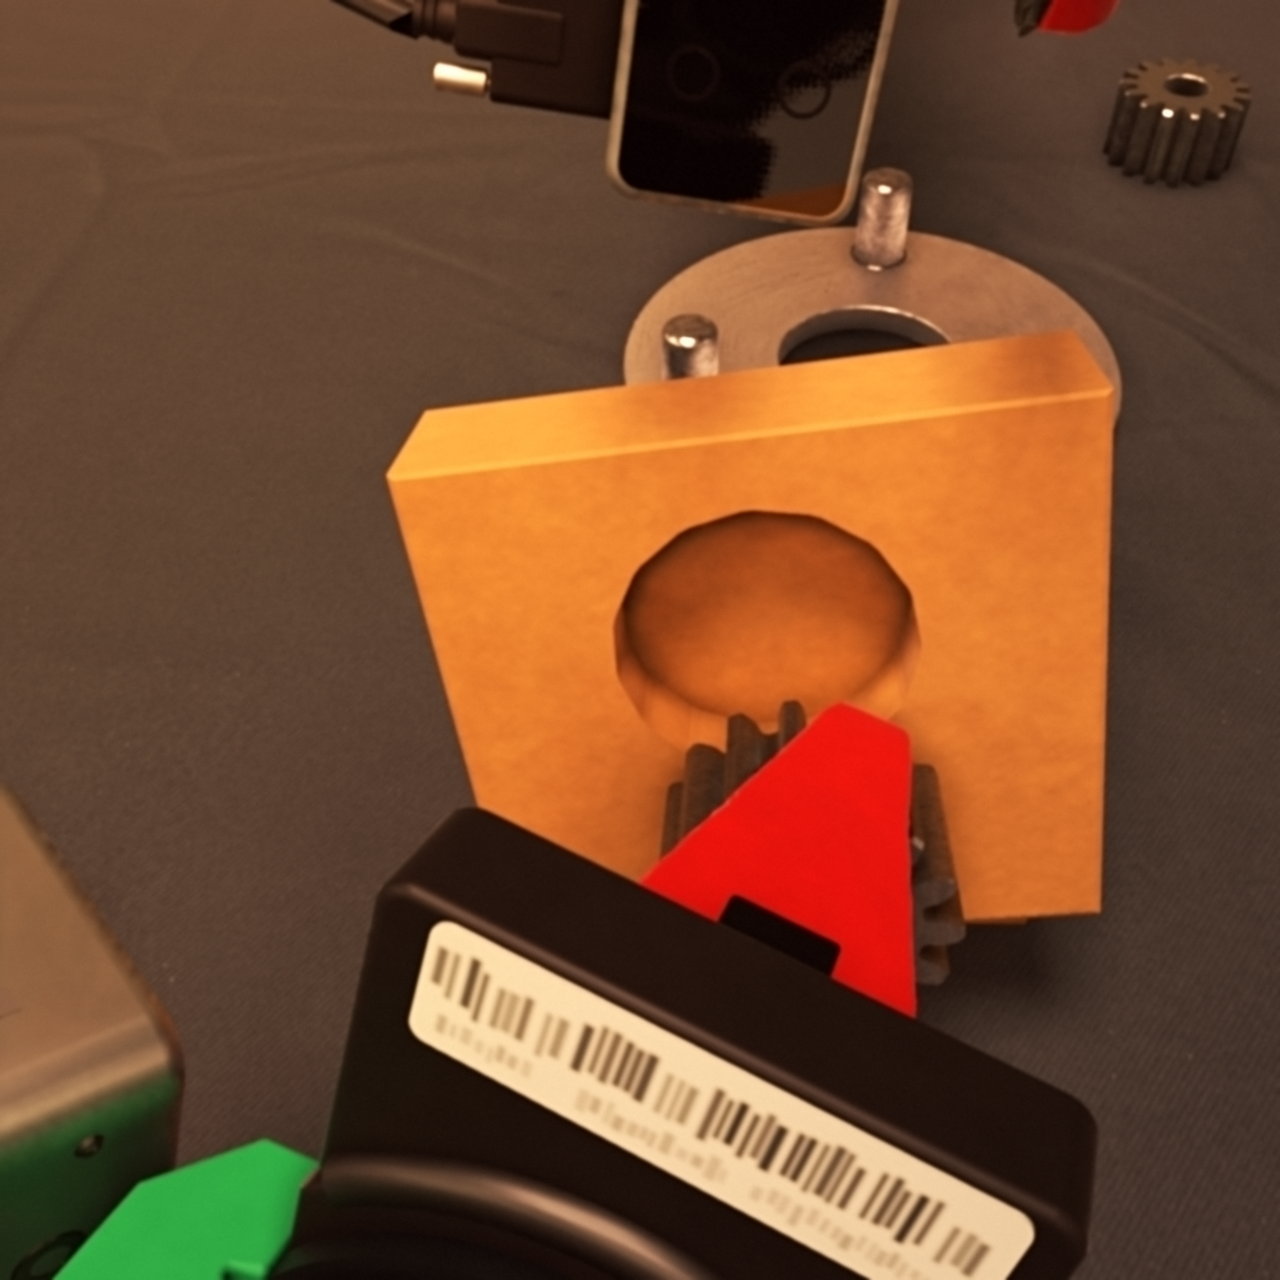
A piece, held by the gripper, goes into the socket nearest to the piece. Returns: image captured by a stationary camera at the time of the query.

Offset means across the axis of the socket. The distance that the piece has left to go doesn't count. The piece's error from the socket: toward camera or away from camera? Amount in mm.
Away from camera, 28 mm.

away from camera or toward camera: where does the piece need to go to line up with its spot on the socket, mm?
toward camera, 28 mm

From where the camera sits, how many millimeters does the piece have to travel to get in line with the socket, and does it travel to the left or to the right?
5 mm, to the left

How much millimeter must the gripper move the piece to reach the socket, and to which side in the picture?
5 mm to the left
